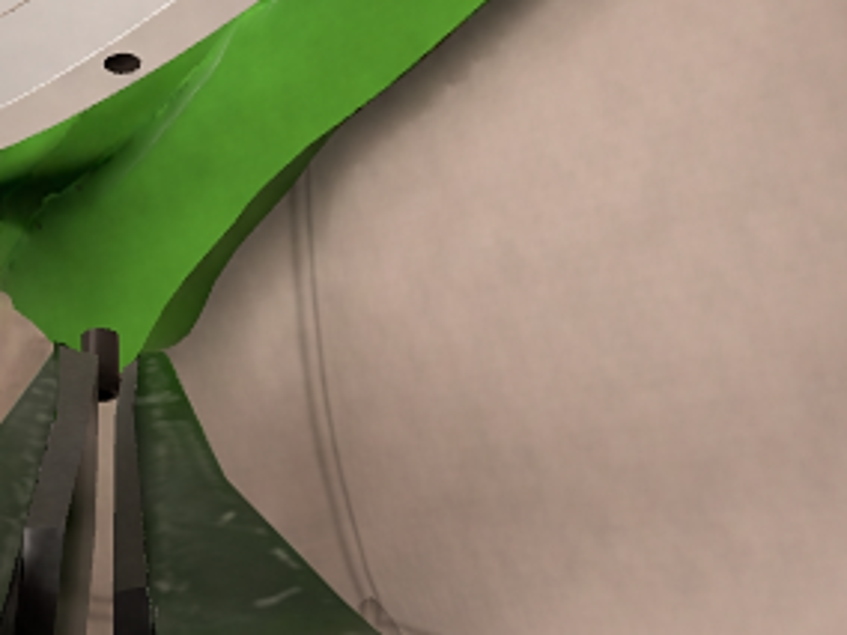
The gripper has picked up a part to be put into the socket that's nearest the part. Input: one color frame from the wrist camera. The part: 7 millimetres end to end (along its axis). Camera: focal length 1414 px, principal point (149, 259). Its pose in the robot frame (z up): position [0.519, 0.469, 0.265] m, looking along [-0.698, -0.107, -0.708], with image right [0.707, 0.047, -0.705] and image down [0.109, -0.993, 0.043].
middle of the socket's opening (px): (122, 63)
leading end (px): (100, 336)
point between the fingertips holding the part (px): (104, 343)
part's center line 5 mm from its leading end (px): (100, 377)
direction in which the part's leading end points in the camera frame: [-0.03, -0.87, 0.49]
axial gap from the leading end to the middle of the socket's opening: 32.8 mm
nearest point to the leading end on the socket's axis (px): (130, 319)
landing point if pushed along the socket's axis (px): (94, 84)
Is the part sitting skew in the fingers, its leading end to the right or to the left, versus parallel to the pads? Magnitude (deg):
3 degrees left
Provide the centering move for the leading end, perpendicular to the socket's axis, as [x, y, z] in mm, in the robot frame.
[4.9, 2.6, 0.3]
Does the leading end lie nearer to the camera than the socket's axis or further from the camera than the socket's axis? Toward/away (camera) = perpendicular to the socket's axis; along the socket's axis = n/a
further
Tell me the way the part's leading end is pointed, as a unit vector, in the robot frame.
[-0.45, 0.81, -0.36]
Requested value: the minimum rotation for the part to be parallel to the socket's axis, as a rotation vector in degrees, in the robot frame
[3, 0, -2]
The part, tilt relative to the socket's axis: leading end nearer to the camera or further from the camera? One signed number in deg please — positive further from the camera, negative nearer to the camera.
4
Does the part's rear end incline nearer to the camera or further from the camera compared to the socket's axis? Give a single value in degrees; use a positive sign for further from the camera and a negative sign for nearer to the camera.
-4
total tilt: 4 degrees
